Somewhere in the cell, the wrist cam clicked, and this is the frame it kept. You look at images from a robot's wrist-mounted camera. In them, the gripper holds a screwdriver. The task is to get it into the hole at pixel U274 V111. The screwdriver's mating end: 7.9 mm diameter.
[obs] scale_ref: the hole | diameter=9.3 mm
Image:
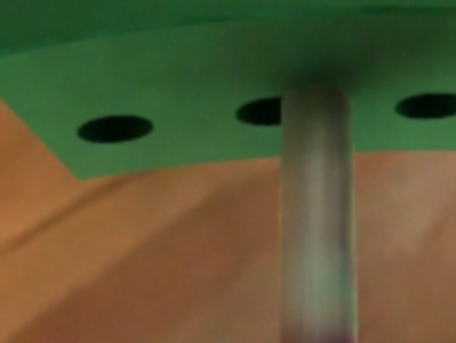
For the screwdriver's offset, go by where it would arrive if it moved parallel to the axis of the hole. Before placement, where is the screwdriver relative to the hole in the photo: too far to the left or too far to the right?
It's too far to the right.

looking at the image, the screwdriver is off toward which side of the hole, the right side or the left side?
the right side

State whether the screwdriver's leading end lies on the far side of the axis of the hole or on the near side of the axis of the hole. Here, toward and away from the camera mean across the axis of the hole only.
near side

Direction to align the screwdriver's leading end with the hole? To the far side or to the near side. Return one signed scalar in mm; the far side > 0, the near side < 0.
+7.1

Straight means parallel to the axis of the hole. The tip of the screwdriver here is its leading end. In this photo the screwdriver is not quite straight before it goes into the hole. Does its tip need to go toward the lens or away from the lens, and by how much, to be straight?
Toward the lens, 10°

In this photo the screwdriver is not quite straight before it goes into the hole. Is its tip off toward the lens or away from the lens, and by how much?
Away from the lens, 10°
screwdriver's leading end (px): (316, 101)
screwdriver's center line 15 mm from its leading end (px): (317, 222)
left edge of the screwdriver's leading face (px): (280, 102)
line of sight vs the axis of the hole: 68°
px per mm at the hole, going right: 8.5
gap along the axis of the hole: 1.9 mm
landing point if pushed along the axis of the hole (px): (315, 86)
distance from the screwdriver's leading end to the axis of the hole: 8.6 mm
